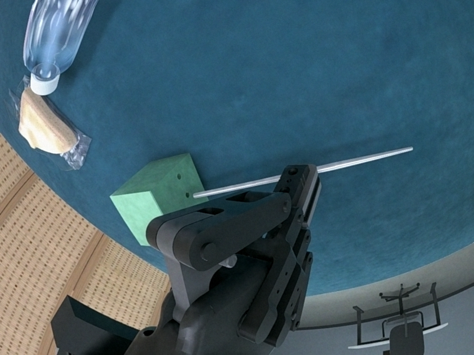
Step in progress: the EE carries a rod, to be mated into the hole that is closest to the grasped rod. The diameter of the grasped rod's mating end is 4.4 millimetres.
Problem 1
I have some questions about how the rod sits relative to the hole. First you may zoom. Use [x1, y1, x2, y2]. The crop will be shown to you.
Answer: [150, 140, 250, 240]
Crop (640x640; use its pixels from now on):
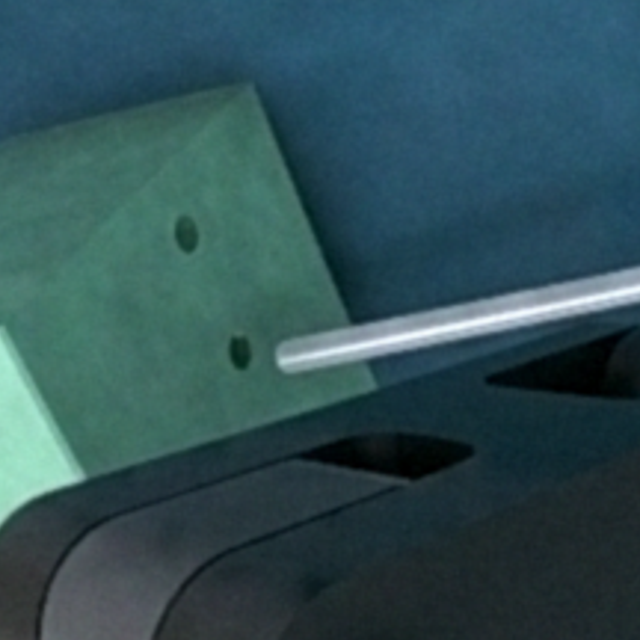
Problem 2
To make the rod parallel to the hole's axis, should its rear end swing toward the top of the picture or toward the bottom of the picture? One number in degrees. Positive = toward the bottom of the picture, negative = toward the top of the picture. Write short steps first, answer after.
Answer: Leading end at (283, 357)
50 mm back along its center line: (613, 290)
If it were straight, that would be at (629, 319)
The difference has a component of 31.0 px toward the top of the picture
At about 8.28 px/mm, that's 31.0 / 8.28 = 3.7 mm
Its rear end leans asin(3.7 / 50) = 4° that way, so its leading end points toward the bottom of the picture
=> +4
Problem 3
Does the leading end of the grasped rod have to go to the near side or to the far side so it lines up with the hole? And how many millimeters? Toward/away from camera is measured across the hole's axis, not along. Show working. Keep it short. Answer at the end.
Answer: Leading end at (283, 357), hole at (240, 351)
Gap along the axis ≈ 6.8 mm
Pushed straight in, it lands at (242, 362)
Its miss has a component of 1.3 px to the far side
Scale that way ≈ 4.02 px/mm
Offset = 1.3 / 4.02 = 0.3 mm
=> 0.3 mm to the near side
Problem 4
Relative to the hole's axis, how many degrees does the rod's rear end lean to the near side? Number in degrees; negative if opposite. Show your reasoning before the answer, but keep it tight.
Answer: Leading end at (283, 357)
50 mm back along its center line: (613, 290)
If it were straight, that would be at (629, 319)
The difference has a component of 10.6 px to the near side
At about 2.61 px/mm, that's 10.6 / 2.61 = 4.1 mm
Its rear end leans asin(4.1 / 50) = 5° that way, so its leading end points to the far side
=> +5
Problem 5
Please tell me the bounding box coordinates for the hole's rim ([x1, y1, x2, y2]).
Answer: [229, 332, 250, 370]
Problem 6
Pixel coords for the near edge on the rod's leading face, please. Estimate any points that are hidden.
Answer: (273, 359)
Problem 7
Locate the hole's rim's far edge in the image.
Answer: (250, 350)
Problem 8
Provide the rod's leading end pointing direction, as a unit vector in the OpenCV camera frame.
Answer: [-0.88, 0.20, 0.42]
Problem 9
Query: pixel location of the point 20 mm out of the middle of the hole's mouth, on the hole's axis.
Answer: (363, 337)
